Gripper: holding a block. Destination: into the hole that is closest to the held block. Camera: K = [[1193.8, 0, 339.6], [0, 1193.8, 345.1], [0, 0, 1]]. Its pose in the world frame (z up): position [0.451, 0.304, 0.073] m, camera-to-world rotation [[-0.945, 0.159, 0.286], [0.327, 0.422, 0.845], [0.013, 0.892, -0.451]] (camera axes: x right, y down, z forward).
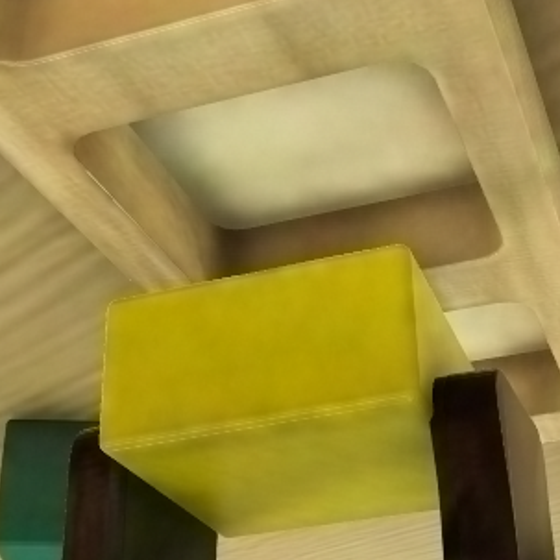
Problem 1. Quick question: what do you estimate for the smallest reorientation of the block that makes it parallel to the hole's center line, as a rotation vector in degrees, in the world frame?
[1, 1, 0]
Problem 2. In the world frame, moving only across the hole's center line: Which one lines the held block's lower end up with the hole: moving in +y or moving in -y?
-y
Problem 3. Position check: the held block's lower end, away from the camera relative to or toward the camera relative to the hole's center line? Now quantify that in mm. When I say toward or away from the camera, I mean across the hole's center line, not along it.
Away, 1.6 mm
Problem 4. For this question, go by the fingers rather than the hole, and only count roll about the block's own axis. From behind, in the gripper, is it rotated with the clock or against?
with
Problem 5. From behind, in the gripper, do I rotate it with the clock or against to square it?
against
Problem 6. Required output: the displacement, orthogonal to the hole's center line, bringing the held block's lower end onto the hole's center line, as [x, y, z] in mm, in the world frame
[-0.5, -1.6, 0.0]
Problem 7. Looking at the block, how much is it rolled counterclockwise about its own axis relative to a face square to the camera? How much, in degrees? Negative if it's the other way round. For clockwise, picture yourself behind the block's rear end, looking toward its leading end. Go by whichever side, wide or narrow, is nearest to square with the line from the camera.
19.1
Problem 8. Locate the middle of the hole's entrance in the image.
[302, 202]
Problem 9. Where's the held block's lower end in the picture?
[303, 335]
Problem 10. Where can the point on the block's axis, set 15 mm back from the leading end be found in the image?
[306, 465]
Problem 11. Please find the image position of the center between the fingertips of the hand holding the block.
[312, 424]
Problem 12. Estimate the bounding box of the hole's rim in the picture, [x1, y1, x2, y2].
[58, 54, 510, 309]
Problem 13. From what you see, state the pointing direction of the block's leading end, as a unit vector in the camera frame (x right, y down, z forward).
[-0.03, -0.89, 0.45]
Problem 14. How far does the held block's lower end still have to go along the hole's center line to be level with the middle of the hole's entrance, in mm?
16.1 mm
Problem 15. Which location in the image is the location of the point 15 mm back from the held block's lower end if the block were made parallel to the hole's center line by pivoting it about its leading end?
[303, 465]
